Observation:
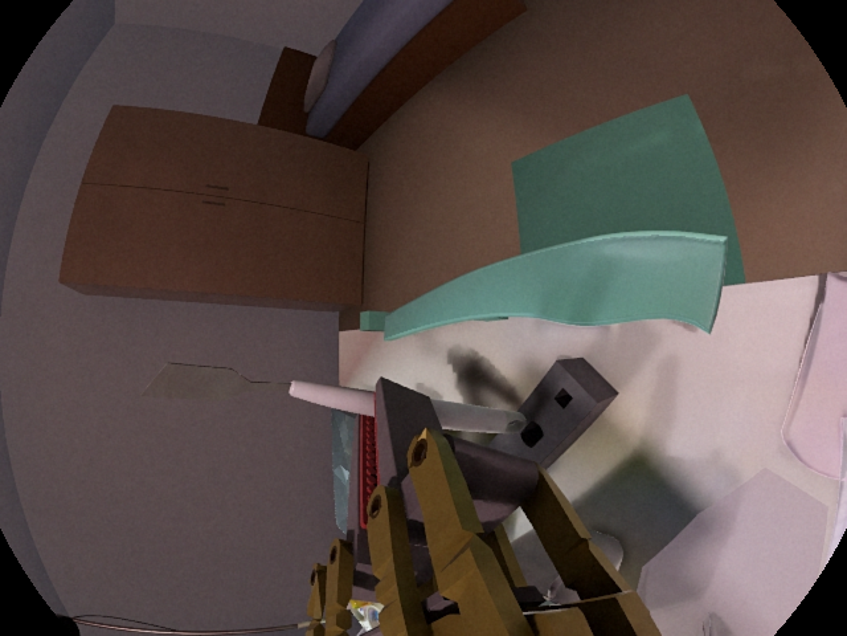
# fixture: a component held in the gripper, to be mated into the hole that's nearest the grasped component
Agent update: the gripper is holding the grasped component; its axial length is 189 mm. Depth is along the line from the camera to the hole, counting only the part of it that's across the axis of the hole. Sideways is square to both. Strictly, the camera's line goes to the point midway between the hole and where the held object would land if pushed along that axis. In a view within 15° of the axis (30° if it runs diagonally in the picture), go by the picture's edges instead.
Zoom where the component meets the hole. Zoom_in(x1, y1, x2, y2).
zoom_in(450, 360, 590, 500)
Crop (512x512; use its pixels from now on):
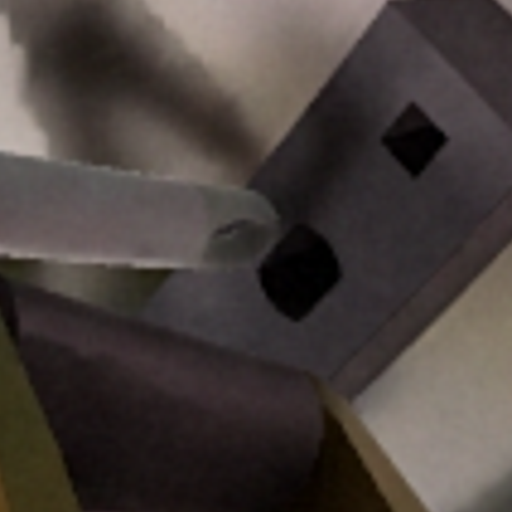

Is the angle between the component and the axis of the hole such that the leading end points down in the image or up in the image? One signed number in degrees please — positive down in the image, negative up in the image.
13

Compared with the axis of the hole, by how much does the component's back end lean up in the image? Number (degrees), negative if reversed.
13

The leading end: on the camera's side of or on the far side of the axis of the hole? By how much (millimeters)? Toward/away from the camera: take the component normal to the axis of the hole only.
far side, 1.1 mm
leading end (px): x=265, y=232
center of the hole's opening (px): x=298, y=273
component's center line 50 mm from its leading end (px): x=54, y=211
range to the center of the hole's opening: 20.7 cm
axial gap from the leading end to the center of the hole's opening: 3.7 mm
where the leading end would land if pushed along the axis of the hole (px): x=278, y=228
